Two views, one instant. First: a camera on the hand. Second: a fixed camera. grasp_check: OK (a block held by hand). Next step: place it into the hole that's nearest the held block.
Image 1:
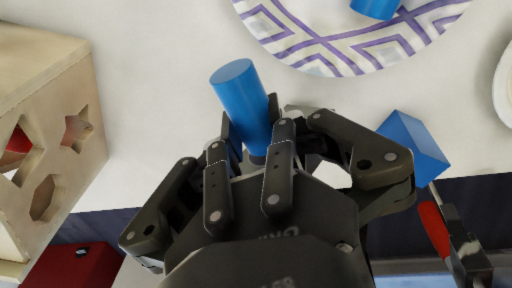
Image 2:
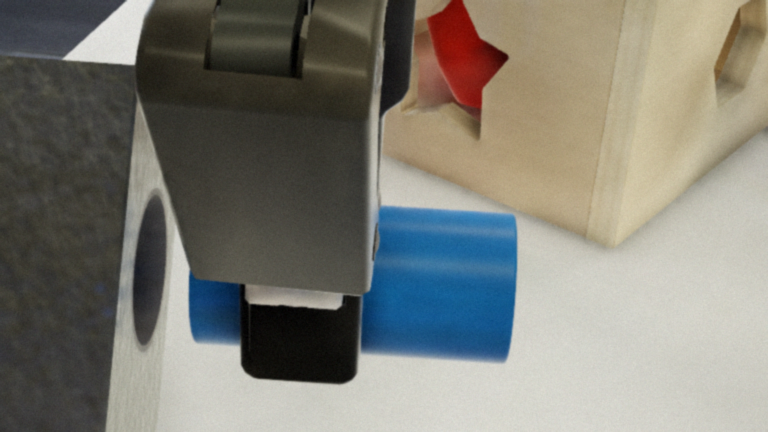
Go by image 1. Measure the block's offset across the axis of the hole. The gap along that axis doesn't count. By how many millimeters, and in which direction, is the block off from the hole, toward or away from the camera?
4.5 mm toward the camera

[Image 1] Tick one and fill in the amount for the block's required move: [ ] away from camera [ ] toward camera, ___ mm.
Away from camera, 4.5 mm

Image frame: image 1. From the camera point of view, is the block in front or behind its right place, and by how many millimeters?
In front, 4.5 mm

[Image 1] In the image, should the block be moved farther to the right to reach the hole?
No
